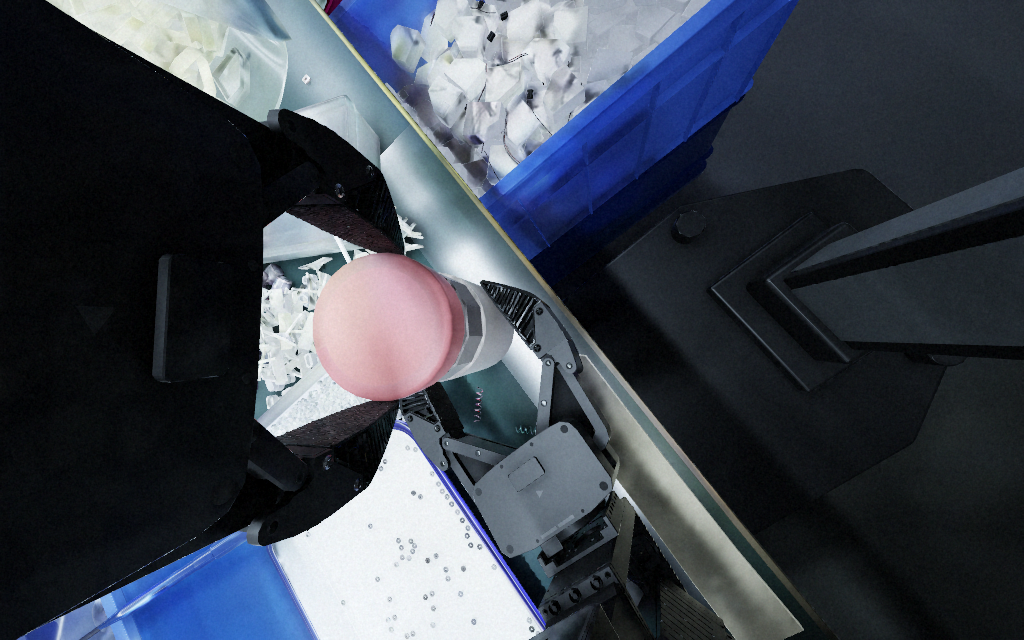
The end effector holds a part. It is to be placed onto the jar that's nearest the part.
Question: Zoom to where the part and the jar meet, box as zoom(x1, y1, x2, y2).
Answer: zoom(350, 220, 540, 410)
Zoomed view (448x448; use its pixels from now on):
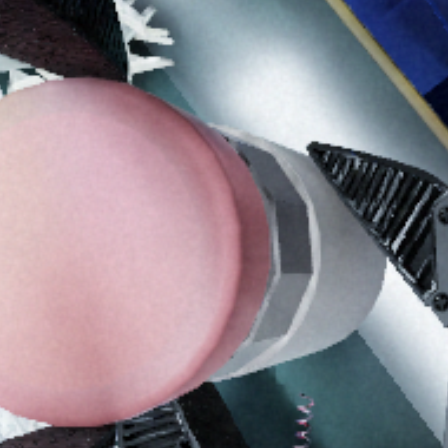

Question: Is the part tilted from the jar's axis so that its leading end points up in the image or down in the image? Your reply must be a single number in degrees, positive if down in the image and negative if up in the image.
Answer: 0
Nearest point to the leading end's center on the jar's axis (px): (139, 250)

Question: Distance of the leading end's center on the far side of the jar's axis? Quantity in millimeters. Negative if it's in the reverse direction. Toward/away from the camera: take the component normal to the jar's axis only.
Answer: 5

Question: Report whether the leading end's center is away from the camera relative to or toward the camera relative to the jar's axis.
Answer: Away
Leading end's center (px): (121, 251)
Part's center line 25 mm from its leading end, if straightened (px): (57, 249)

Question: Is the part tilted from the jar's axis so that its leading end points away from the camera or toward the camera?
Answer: Away

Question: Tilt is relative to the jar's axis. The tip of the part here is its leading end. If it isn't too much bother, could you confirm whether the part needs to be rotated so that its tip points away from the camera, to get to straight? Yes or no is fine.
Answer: No
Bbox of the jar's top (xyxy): [37, 116, 279, 387]
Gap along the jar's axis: 7 mm

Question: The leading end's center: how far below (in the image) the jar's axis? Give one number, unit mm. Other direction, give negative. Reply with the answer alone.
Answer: 0
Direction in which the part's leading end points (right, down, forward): [0.13, 0.03, 0.99]
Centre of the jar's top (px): (153, 251)
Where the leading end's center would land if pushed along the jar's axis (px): (136, 252)
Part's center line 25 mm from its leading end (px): (70, 250)
